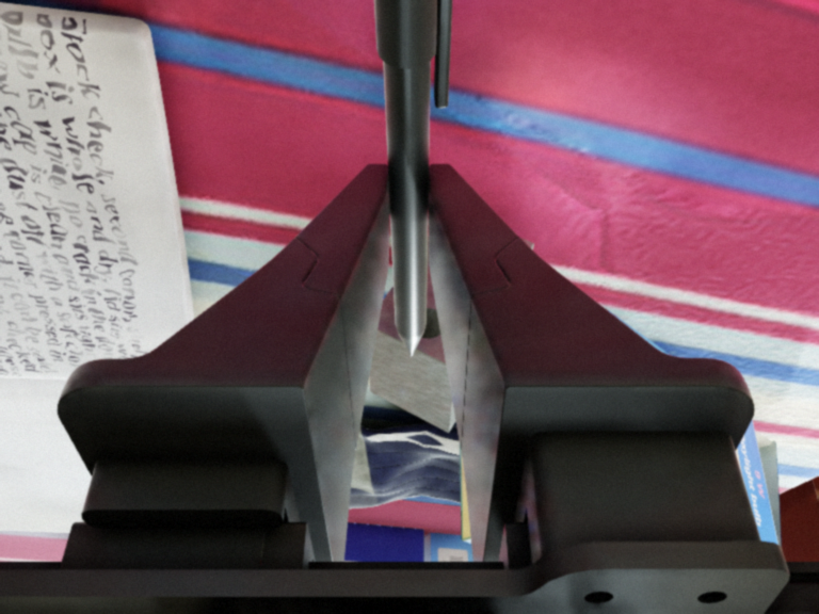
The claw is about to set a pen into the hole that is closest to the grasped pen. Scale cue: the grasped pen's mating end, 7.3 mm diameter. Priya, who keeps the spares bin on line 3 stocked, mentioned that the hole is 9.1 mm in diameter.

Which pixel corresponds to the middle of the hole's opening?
(428, 323)

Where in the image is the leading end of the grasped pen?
(411, 354)

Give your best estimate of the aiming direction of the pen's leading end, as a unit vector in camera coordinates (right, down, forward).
[0.01, 0.52, 0.86]

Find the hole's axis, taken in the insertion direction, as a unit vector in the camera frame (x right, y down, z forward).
[-0.01, 0.53, 0.85]

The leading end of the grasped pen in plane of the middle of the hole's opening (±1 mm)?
Yes

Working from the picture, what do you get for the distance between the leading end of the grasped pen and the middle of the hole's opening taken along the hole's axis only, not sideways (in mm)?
0.3

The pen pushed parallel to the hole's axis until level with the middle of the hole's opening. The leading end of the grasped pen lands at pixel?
(411, 355)

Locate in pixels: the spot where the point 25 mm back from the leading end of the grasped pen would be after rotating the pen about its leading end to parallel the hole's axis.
(412, 302)

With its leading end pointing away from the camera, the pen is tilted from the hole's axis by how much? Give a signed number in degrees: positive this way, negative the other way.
1

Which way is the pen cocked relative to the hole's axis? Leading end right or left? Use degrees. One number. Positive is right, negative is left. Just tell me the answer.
1

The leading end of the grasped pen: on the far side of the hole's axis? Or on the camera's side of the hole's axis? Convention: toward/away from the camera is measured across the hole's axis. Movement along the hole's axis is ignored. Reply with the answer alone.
Camera's side
